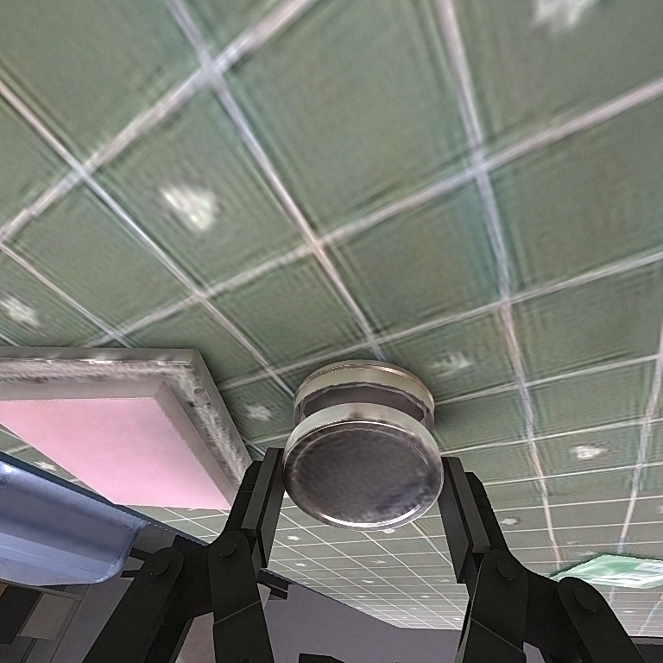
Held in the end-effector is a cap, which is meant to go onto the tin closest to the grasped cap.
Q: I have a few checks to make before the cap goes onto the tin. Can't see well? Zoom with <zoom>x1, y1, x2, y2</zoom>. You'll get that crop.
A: <zoom>280, 340, 530, 590</zoom>
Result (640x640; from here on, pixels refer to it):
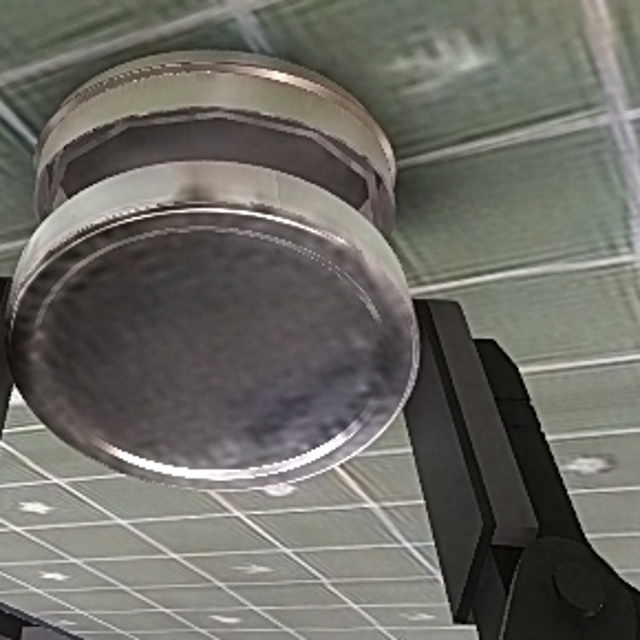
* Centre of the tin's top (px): [210, 220]
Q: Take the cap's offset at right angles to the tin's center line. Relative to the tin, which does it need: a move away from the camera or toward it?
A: toward
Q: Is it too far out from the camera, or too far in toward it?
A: Too far out from the camera, 5 mm.
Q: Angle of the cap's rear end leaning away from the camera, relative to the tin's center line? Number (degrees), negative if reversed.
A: -16.4
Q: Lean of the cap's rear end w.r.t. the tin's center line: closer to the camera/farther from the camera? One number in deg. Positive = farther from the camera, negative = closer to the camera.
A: -16.4
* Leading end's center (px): [207, 318]
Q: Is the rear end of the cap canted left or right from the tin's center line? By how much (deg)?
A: 0.9 degrees right
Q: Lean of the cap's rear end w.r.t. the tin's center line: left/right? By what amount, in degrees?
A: 0.9 degrees right
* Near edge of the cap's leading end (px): [206, 159]
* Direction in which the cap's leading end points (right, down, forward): [0.07, -0.44, 0.90]
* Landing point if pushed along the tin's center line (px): [207, 236]
